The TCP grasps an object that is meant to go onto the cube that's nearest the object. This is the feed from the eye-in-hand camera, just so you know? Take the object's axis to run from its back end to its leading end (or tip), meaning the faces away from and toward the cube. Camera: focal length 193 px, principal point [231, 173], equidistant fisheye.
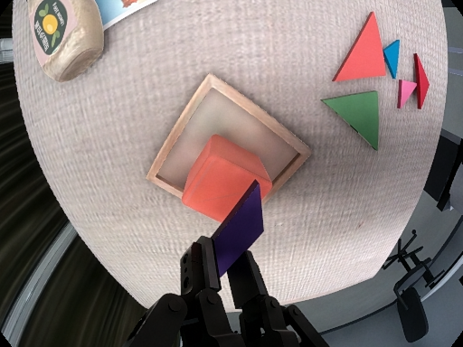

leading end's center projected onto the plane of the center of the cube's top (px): [232, 204]
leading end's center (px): [234, 234]
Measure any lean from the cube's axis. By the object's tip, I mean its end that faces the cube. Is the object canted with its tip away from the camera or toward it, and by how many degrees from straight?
Tip away from the camera, 4°
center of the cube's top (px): [225, 196]
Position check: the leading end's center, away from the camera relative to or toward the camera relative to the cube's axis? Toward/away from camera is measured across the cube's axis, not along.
away
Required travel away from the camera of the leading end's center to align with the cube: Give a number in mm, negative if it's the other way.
-7.7
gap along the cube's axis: 31.6 mm
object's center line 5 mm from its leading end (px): [236, 239]
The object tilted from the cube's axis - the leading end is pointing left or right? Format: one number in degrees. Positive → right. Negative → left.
-11
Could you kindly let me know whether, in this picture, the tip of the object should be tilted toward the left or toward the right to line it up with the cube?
The tip should be tilted toward the right.
